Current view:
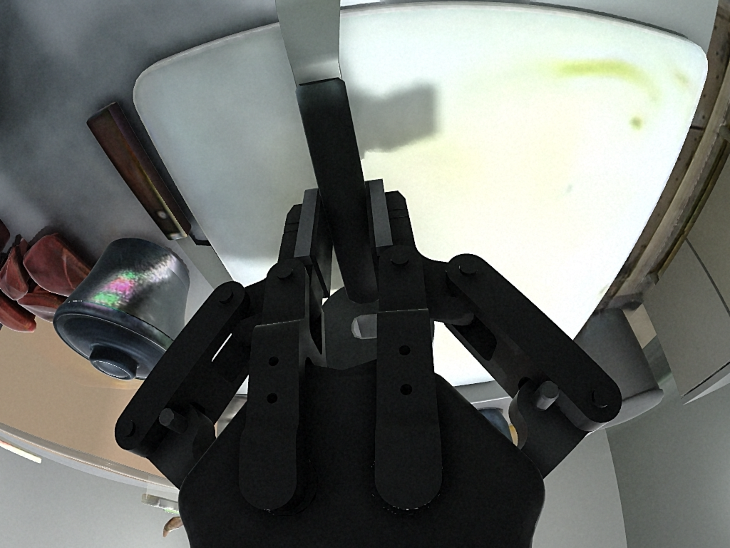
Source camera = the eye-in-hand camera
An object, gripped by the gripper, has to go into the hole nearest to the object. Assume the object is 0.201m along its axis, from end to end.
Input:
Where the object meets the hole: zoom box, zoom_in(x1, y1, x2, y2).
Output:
zoom_in(280, 170, 470, 360)
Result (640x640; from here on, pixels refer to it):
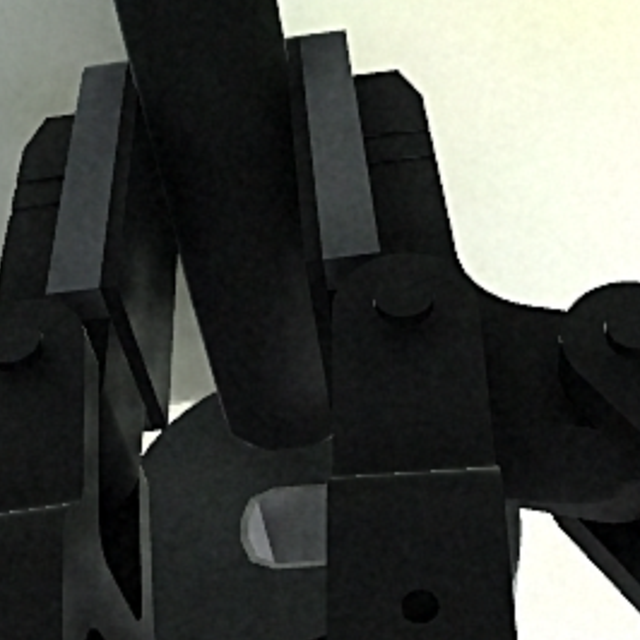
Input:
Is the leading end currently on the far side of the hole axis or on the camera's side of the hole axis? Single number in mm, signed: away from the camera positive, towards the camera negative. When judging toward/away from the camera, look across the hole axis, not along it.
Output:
8.3
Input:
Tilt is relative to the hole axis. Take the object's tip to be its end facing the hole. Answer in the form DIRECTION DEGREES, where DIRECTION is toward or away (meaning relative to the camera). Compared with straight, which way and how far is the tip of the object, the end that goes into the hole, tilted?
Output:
toward 4
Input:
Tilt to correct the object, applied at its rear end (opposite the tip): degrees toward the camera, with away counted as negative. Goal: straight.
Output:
4°
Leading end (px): (291, 429)
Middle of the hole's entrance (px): (312, 524)
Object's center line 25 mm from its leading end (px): (263, 306)
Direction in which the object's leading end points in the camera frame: [0.14, 0.67, 0.73]
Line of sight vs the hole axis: 30°
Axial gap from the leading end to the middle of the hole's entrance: 13.2 mm
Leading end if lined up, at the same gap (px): (302, 477)
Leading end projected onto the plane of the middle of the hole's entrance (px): (301, 478)
